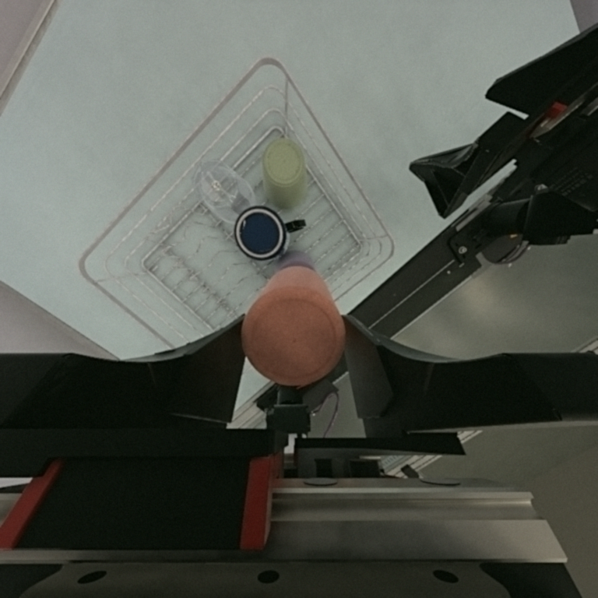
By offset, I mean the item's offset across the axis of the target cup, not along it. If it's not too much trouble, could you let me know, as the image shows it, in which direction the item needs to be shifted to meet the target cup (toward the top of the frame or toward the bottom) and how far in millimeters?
Toward the top of the frame, 17.6 mm

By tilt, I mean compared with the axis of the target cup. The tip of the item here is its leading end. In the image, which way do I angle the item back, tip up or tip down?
Tip up

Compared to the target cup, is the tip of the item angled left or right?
Right.

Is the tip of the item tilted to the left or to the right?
The tip is tilted to the right.

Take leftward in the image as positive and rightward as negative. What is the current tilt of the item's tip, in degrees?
-3°
